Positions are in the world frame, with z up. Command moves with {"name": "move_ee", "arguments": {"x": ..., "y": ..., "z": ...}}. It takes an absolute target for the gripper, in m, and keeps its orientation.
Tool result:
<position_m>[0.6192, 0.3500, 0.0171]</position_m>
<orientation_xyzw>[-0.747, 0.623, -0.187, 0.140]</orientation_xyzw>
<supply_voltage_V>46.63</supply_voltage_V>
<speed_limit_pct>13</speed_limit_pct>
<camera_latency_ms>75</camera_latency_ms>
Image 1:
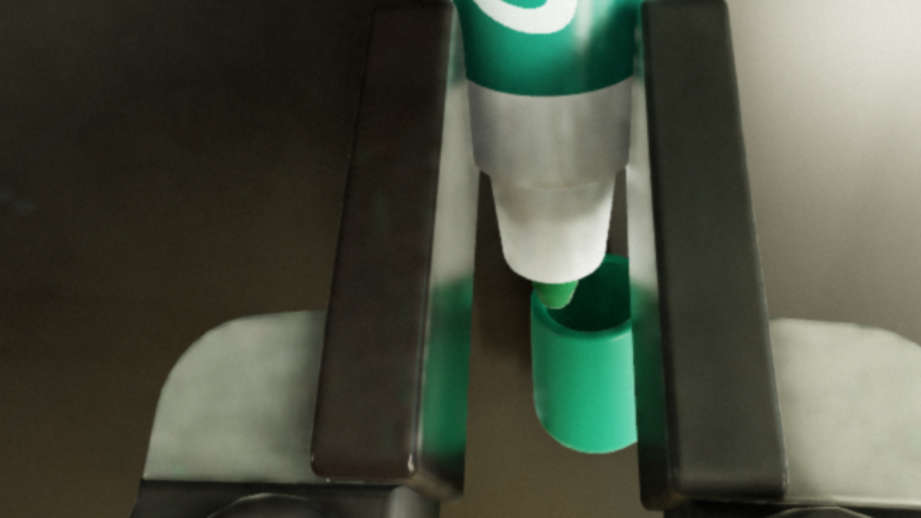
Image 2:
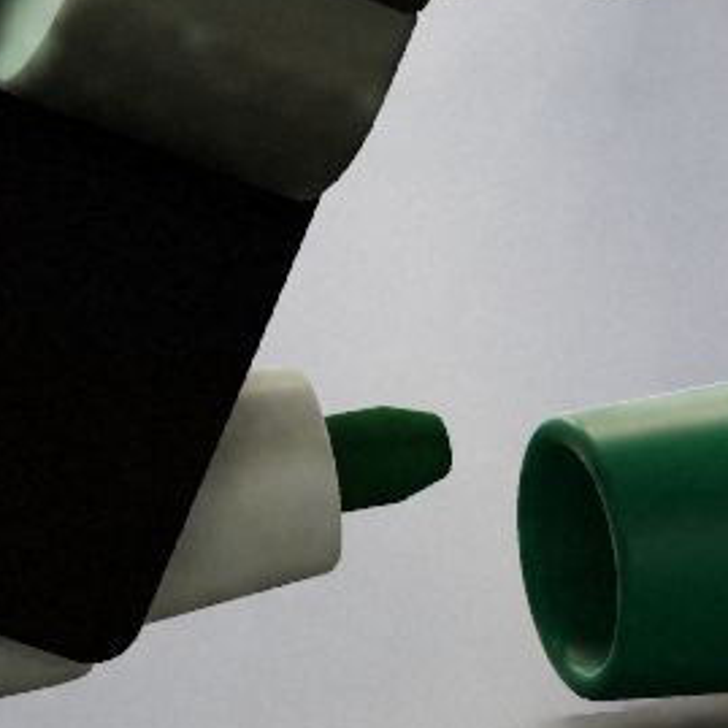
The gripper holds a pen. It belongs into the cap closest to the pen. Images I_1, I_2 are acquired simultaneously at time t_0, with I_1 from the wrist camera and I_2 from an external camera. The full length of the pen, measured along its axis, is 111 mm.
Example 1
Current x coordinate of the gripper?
0.6192 m
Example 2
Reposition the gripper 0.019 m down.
{"name": "move_ee", "arguments": {"x": 0.6192, "y": 0.3500, "z": -0.0019}}
